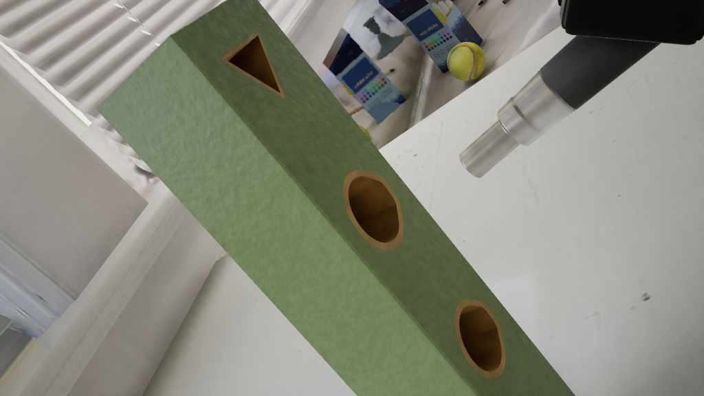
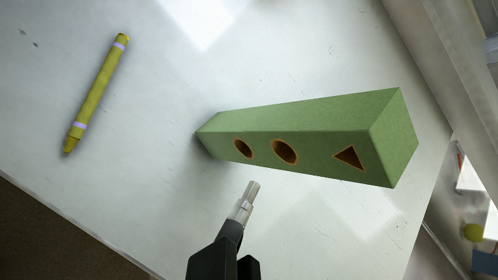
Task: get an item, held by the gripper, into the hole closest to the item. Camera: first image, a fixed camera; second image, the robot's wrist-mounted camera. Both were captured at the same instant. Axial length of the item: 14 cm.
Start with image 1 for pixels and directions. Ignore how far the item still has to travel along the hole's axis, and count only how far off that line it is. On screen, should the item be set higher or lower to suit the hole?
higher
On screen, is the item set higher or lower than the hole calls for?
lower
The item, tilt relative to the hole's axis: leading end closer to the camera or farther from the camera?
Closer
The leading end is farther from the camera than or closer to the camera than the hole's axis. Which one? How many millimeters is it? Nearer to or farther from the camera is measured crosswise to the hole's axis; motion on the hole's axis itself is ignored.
Farther, 1.3 mm
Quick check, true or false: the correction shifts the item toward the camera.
True
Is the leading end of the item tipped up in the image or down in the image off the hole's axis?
Down
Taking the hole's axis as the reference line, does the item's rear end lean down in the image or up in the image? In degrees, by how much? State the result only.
Up, 12°
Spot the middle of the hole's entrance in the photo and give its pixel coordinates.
(375, 207)
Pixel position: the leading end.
(469, 166)
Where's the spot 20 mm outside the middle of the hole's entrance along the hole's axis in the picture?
(448, 167)
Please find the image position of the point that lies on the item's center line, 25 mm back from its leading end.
(570, 78)
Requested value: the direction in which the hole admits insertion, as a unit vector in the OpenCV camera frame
[-0.70, 0.40, 0.59]
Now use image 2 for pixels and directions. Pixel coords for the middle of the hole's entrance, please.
(284, 152)
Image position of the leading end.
(255, 183)
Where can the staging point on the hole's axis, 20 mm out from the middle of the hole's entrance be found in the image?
(261, 178)
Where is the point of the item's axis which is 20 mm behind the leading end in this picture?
(237, 219)
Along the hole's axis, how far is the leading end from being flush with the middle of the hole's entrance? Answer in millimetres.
23.5 mm
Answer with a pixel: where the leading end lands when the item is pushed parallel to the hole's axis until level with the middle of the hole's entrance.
(282, 153)
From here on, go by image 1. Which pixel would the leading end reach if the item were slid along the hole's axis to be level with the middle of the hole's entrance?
(382, 213)
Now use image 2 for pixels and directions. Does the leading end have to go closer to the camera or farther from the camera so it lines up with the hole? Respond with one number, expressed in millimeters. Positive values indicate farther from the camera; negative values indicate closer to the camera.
-2.1
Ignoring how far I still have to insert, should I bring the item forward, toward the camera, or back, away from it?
I should bring it forward.
